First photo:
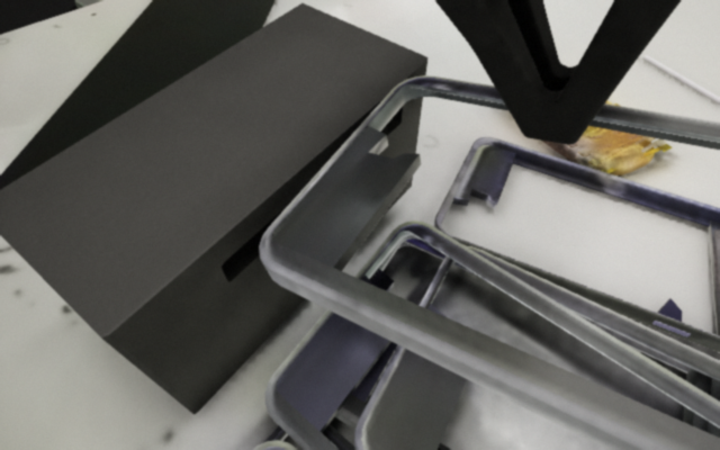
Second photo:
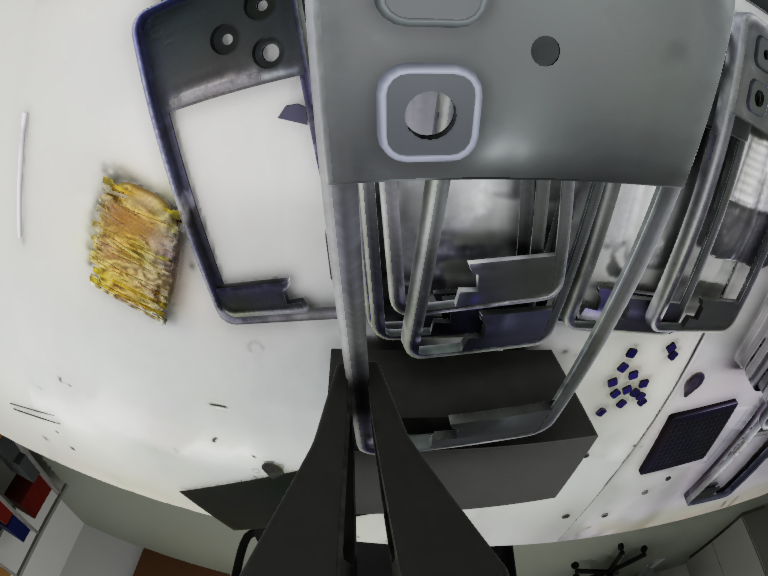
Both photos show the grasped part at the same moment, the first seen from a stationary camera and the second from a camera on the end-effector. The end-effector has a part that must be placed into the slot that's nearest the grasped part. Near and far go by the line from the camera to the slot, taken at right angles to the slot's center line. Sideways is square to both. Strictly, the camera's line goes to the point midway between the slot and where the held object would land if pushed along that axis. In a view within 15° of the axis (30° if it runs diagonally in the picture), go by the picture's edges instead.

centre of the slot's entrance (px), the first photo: [325, 182]
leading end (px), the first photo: [339, 159]
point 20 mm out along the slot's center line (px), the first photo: [375, 213]
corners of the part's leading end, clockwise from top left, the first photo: [400, 78], [403, 99], [265, 259], [253, 240]
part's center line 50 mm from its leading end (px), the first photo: [506, 207]
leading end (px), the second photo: [456, 439]
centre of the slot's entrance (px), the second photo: [453, 424]
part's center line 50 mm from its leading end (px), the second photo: [477, 374]
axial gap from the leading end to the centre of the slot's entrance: 0.5 cm
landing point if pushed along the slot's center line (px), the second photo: [453, 446]
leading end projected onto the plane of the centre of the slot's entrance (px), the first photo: [326, 151]

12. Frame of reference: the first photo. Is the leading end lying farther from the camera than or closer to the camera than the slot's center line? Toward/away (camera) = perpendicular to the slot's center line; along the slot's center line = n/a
closer

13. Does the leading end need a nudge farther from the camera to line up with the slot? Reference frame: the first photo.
yes

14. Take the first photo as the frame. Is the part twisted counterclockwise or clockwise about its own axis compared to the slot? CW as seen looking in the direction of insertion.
counterclockwise

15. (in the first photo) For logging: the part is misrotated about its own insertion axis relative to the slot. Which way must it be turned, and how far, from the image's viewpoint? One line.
clockwise 2 degrees

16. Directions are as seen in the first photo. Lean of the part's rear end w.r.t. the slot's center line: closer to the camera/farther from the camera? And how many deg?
closer, 7 deg
